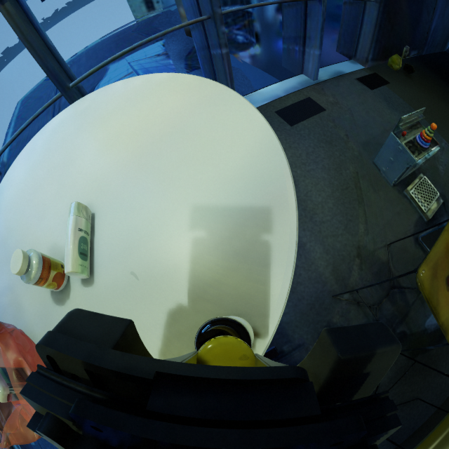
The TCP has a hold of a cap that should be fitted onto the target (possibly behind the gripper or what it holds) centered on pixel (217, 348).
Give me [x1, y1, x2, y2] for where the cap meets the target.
[170, 280, 290, 400]
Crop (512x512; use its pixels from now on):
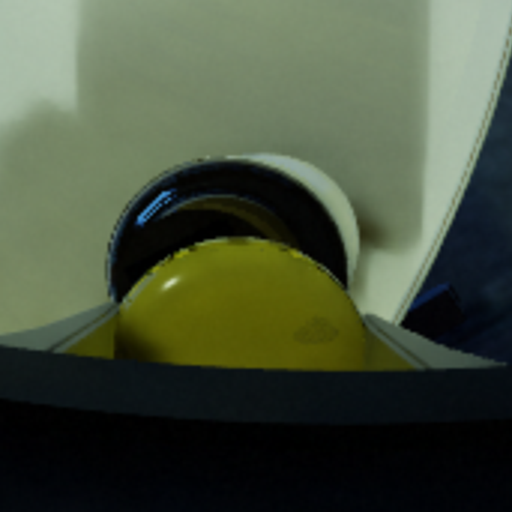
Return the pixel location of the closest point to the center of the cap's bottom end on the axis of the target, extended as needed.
(189, 302)
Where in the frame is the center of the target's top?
(201, 293)
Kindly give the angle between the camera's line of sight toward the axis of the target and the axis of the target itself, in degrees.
14
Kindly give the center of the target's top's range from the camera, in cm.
17.8 cm
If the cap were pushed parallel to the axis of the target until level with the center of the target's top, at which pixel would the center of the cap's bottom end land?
(248, 339)
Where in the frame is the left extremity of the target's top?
(114, 288)
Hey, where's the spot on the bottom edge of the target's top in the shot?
(201, 376)
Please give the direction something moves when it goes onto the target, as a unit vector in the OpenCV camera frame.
[0.15, 0.38, 0.91]
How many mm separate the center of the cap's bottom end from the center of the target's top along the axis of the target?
Unclear from nearly end-on: roughly 0 to 17 mm. A side view would help.
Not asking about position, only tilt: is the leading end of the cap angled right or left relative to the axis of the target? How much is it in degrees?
8° left
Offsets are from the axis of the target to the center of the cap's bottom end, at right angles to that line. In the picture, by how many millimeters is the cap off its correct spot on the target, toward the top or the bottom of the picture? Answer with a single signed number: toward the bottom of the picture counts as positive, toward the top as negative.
+8.4 mm
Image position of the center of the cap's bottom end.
(238, 351)
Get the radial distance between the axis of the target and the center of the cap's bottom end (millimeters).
11.7
